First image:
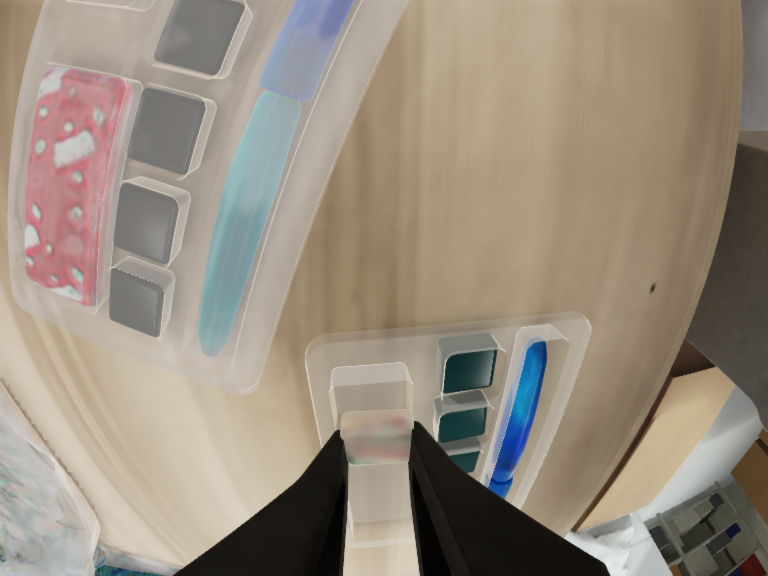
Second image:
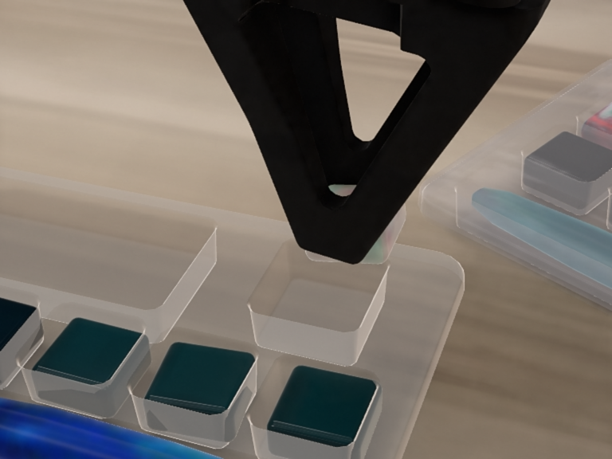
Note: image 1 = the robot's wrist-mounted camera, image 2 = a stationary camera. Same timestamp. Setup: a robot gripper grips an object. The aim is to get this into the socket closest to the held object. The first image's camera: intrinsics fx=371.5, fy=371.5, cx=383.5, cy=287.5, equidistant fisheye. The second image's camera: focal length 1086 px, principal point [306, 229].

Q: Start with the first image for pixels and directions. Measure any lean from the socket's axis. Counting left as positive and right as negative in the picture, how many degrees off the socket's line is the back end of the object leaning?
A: 5.4°

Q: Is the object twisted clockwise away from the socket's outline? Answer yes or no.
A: No

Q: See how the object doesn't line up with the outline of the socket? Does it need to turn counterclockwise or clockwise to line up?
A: clockwise

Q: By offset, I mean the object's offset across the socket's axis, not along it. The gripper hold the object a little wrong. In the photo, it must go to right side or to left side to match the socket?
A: Left side

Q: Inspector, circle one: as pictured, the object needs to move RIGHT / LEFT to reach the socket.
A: Left

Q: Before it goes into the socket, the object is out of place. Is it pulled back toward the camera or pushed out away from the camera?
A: Pulled back

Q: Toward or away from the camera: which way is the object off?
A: Toward the camera

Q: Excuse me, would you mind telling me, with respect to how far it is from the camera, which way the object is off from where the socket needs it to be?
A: Too near the camera

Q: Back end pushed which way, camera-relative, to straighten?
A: Toward the camera.

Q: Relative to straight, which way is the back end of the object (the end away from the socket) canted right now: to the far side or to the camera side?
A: Far side

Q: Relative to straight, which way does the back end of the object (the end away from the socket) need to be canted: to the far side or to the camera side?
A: Camera side
